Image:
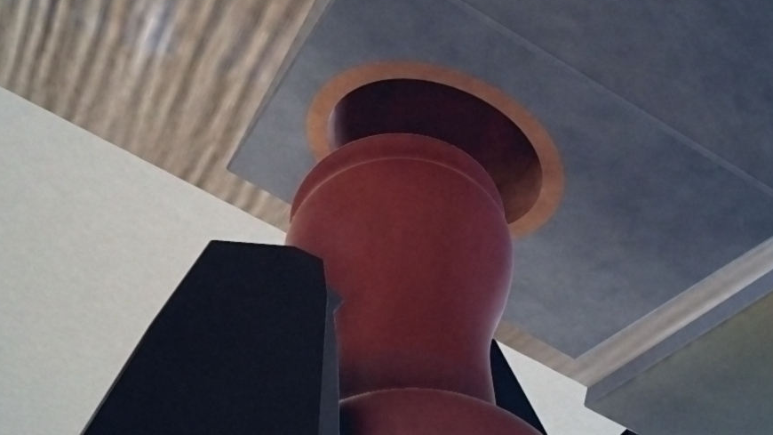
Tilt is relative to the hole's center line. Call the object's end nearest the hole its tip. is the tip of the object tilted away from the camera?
yes
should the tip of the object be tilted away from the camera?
no
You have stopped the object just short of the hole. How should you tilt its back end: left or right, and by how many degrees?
Left, 13°
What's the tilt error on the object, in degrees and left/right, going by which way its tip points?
13° left
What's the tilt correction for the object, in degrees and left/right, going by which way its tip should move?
13° right
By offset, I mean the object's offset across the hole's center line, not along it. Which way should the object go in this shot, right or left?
It should go right.
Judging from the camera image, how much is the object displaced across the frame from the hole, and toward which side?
1 mm toward the left
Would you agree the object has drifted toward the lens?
Yes
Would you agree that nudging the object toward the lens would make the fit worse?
Yes
